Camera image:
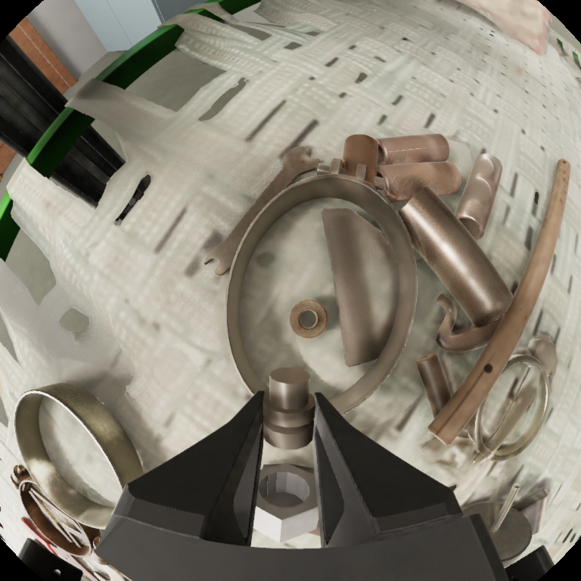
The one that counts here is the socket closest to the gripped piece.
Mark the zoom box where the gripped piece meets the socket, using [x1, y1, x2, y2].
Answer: [200, 300, 410, 510]
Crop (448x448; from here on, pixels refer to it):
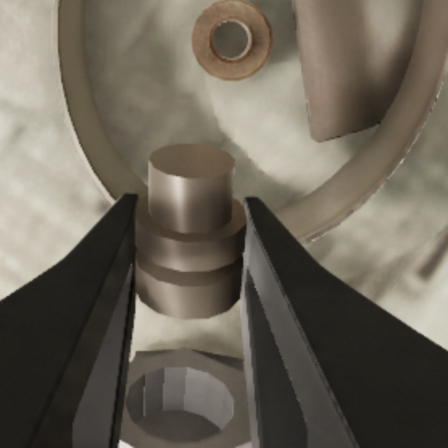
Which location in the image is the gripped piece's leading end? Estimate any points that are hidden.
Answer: (188, 286)
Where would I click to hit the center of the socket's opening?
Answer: (180, 402)
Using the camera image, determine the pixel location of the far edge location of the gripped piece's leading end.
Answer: (190, 257)
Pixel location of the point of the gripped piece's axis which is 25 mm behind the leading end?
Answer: (193, 180)
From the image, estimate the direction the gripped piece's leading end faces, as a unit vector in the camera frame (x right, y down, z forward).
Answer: [-0.04, 0.99, 0.10]
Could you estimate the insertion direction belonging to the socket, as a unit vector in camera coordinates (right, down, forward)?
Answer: [-0.06, 0.99, 0.11]
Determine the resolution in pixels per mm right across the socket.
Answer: 4.4
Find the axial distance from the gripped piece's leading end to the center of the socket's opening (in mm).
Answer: 32.7 mm
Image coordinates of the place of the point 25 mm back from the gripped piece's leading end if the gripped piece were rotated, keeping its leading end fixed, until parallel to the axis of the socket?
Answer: (195, 181)
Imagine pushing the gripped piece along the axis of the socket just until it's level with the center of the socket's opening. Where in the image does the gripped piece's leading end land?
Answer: (180, 389)
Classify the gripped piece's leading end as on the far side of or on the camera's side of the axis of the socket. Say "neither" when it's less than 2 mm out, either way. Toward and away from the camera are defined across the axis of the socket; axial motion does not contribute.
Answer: far side
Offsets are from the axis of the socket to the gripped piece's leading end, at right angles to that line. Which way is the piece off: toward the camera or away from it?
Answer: Away from the camera, 4.2 mm.
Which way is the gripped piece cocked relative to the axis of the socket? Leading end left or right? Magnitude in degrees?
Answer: right, 1 deg
